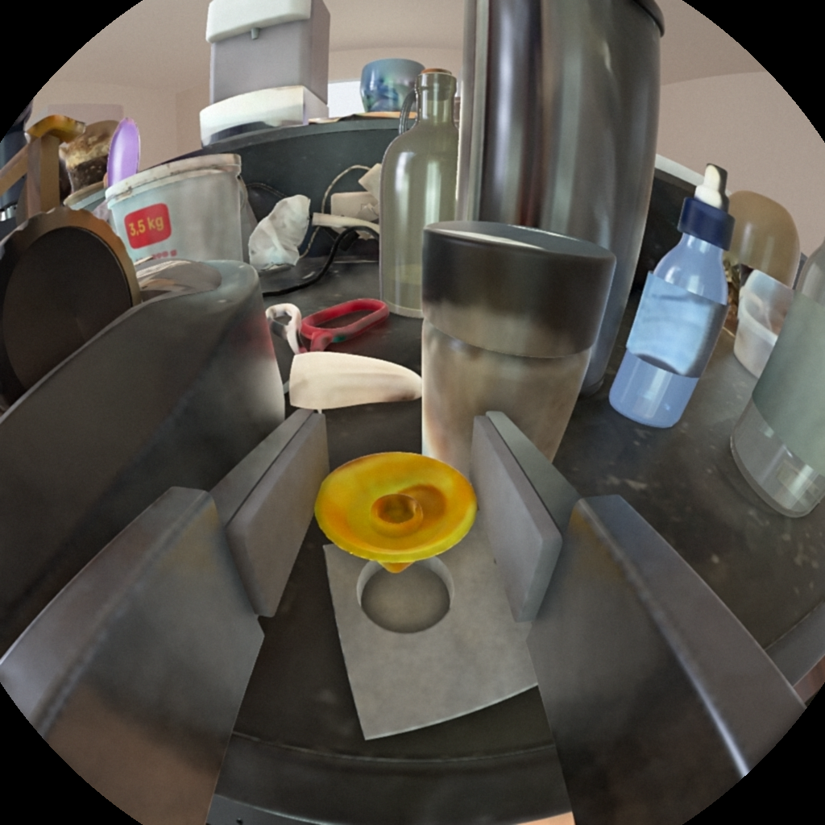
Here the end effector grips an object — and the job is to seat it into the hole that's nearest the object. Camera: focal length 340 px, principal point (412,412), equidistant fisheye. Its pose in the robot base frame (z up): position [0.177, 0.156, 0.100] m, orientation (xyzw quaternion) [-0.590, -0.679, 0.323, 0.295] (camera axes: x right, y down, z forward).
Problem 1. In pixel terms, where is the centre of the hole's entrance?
(405,588)
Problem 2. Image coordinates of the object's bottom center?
(396,545)
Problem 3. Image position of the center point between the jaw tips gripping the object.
(399,446)
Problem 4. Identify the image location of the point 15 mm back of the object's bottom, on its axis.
(395,502)
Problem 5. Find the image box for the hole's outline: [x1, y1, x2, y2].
[356, 547, 454, 633]
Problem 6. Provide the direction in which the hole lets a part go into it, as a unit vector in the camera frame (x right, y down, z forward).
[-0.02, 0.79, 0.62]
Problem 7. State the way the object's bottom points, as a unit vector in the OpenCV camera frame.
[-0.02, 0.89, 0.45]
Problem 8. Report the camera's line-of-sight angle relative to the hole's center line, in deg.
22.2 degrees
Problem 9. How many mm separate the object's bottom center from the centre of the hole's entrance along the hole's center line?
9.7 mm
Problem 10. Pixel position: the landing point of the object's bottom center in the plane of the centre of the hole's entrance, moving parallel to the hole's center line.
(396,561)
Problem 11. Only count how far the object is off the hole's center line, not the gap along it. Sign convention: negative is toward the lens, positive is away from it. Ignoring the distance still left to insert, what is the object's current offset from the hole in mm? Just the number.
8.3
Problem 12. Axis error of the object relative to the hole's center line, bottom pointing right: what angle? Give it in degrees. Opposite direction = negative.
-0.5
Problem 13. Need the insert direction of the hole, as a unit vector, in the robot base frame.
[0.00, 0.00, -1.00]
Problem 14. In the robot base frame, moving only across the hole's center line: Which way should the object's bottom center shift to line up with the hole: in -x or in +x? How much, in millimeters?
+x, 7.9 mm
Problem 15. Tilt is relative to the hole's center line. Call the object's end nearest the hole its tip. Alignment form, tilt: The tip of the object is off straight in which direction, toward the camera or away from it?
The tip is off straight by 11.5° toward the camera.
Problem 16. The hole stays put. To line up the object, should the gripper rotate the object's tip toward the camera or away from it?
Rotate the tip 11.5° away from the camera.
